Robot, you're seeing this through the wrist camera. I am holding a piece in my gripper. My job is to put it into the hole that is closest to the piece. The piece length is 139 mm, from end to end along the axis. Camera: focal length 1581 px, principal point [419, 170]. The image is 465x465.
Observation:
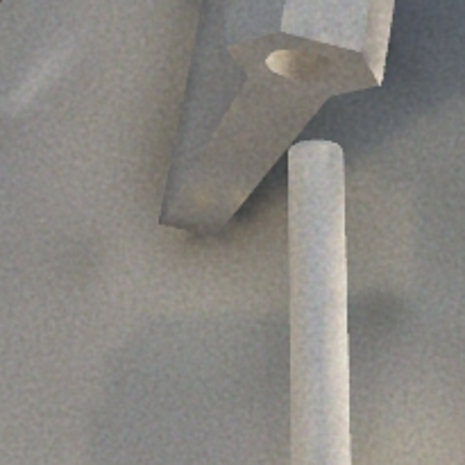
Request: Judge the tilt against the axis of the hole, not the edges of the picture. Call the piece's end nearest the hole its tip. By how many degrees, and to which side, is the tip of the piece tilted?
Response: 10° to the left
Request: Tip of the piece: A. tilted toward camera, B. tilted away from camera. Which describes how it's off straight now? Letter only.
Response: B
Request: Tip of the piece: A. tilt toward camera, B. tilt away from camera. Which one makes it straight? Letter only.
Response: A
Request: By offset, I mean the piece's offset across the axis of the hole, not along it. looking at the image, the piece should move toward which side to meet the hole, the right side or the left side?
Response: the left side
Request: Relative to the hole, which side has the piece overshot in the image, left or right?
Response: Right
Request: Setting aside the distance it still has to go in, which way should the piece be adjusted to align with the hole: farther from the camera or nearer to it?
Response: Farther
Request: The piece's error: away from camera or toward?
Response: Toward the camera.
